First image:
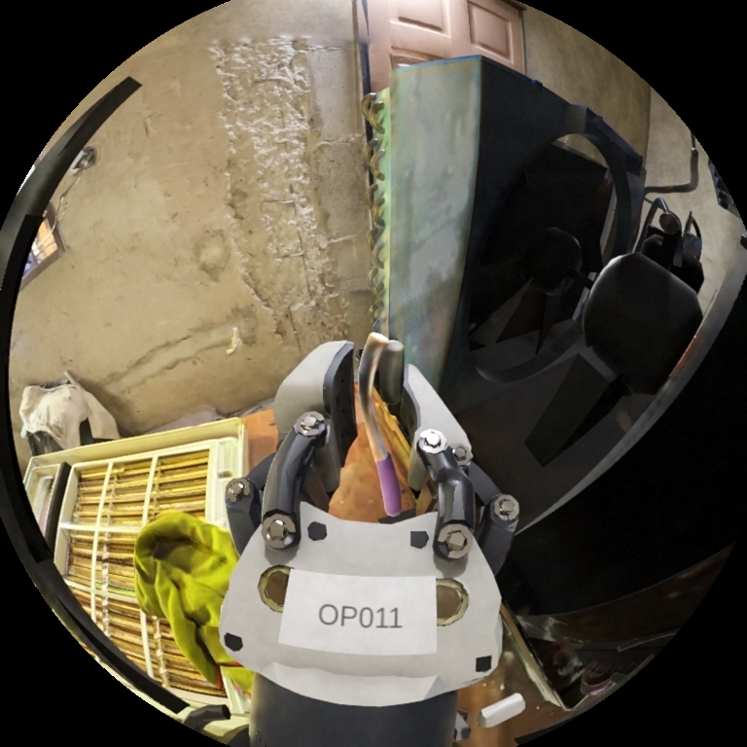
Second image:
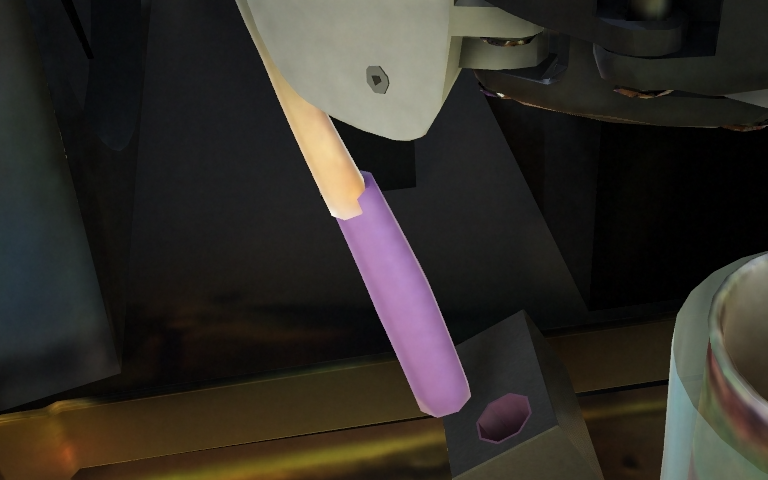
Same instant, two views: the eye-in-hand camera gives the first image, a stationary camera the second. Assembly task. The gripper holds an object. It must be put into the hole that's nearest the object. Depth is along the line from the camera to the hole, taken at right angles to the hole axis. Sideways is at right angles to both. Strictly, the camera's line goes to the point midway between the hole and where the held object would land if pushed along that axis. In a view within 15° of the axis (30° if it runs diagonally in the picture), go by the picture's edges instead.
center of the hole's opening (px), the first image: (395, 527)
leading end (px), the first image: (393, 509)
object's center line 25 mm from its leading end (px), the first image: (391, 492)
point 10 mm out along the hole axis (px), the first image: (394, 519)
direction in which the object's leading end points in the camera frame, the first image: [0.11, 0.86, 0.51]
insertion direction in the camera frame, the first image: [0.12, 0.96, 0.26]
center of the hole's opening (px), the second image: (503, 417)
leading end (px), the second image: (444, 396)
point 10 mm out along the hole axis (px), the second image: (481, 390)
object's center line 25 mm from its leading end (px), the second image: (413, 318)
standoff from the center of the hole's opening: 12 mm
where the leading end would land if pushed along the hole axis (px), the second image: (471, 428)
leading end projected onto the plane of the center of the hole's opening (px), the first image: (394, 520)
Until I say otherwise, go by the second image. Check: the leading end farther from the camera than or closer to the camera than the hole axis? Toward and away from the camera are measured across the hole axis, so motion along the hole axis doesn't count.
farther
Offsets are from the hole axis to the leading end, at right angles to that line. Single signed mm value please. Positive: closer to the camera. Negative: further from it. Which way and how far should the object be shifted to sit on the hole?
5
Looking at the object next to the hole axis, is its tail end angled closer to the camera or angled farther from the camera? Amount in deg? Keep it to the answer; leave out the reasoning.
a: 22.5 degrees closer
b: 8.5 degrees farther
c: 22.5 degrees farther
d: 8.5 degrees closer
d
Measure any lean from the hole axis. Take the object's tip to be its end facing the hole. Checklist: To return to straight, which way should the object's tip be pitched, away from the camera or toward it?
The tip should be pitched 8.5° toward the camera.
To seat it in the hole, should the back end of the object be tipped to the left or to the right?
left
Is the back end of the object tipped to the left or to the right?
right
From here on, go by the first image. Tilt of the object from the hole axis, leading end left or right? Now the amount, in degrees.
0.2 degrees left
